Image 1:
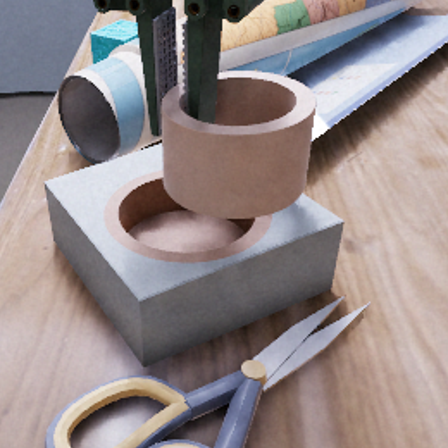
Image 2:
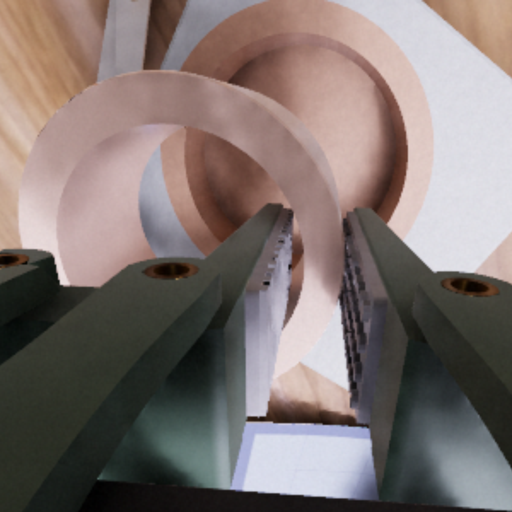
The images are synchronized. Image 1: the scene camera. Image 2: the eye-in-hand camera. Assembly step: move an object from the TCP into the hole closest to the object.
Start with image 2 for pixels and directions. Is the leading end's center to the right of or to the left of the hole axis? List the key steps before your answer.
Leading end at [224, 217], hole at [294, 168]
Gap along the axis ≈ 19.6 mm
Pushed straight in, it lands at [235, 206]
Its miss has a component of 60.2 px left
Scale that way ≈ 2.64 px/mm
Offset = 60.2 / 2.64 = 22.8 mm
=> Left
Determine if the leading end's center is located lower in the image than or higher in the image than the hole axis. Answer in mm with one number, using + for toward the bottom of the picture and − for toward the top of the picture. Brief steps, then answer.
Leading end at [224, 217], hole at [294, 168]
Gap along the axis ≈ 19.6 mm
Pushed straight in, it lands at [235, 206]
Its miss has a component of 38.7 px toward the bottom of the picture
Scale that way ≈ 2.8 px/mm
Offset = 38.7 / 2.8 = 13.8 mm
=> 13.8
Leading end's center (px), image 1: [232, 179]
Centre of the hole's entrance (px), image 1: [185, 210]
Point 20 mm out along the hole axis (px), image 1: [185, 182]
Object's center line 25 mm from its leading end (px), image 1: [234, 141]
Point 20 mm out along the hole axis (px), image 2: [290, 176]
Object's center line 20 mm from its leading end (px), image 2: [210, 232]
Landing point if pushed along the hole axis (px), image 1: [230, 207]
